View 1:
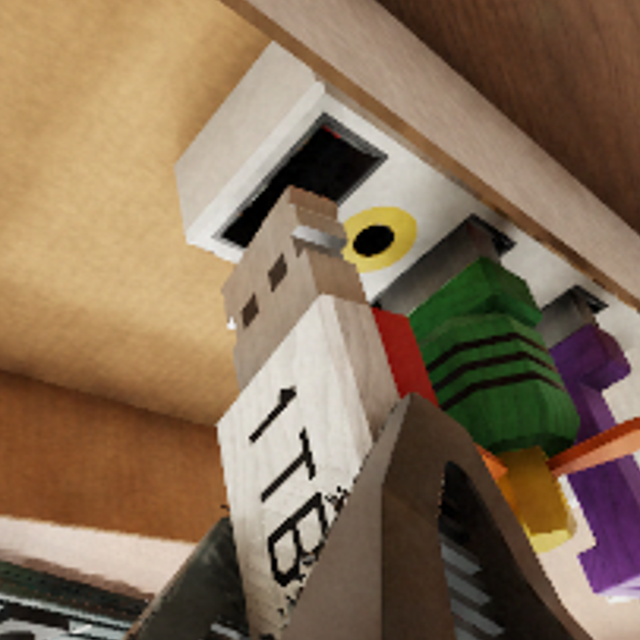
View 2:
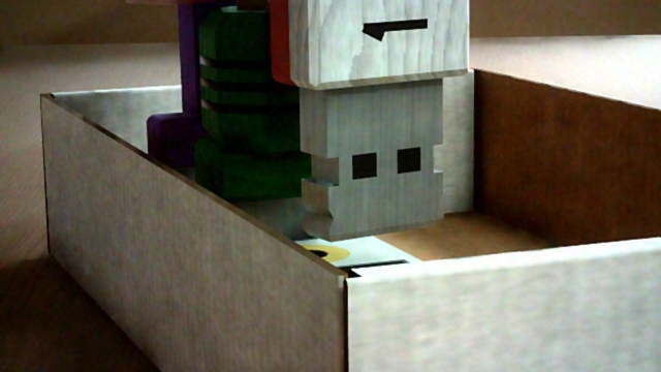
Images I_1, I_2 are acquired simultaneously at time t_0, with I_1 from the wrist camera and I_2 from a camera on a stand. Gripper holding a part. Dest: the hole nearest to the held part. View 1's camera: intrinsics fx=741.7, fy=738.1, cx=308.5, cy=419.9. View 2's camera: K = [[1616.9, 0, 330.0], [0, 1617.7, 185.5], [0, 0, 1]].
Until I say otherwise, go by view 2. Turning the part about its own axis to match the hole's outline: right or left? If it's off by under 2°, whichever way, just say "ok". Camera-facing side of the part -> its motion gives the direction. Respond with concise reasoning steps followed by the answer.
Across its leading end, its midline runs from (316, 239) to (428, 221)
Matched to the hole, that would run from (310, 236) to (434, 224)
So it's rolled about 10° right
Final answer: Left
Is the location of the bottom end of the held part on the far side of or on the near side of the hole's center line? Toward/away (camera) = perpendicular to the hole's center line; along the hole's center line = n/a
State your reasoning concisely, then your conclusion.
View 2: leading end at (373, 230), hole at (343, 276)
View 1: leading end at (274, 242), hole at (297, 198)
Let g be the gap along the axis, d the offset away from view 2's camera, and s the offset to the right in view 2
s ≈ 7.7 mm
In view 2 it looks 11.4 mm out along the axis: 0.97 g + 0.24 d = 11.4
In view 1 it looks 8.2 mm out along the axis: 0.68 g + 0.71 d + 0.19 s = 8.2
Solving: g = 12.3 mm, d = -2.3 mm
Final answer: Near side
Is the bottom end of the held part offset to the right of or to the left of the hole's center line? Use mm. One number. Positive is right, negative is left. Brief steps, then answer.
Leading end at (373, 230), hole at (343, 276)
Gap along the axis ≈ 12.3 mm
Pushed straight in, it lands at (374, 278)
Its miss has a component of 30.6 px right
Scale that way ≈ 3.97 px/mm
Offset = 30.6 / 3.97 = 7.7 mm
Final answer: 7.7
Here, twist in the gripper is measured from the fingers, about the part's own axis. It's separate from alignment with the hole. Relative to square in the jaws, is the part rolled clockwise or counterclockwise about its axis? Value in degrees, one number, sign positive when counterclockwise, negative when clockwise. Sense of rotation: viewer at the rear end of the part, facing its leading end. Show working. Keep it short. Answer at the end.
Across its leading end, its midline runs from (316, 239) to (428, 221)
Square in the fingers, that would run from (310, 236) to (434, 224)
So it's rolled about 10° counterclockwise
Final answer: 10
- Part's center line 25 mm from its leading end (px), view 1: (294, 323)
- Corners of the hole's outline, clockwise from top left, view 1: (324, 121), (379, 158), (275, 261), (221, 235)
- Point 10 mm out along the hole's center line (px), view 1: (305, 226)
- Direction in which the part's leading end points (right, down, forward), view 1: [-0.19, -0.83, 0.52]
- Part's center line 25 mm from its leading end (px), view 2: (372, 131)
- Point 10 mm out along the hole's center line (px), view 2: (342, 237)
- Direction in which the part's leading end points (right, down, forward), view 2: [0.02, 0.98, 0.19]
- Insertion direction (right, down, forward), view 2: [0.02, 0.98, 0.18]
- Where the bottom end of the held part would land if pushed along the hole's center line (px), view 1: (266, 207)
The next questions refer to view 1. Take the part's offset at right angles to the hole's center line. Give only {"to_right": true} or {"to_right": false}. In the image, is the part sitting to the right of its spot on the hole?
{"to_right": false}
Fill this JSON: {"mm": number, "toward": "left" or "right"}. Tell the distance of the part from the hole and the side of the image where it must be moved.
{"mm": 8.0, "toward": "right"}
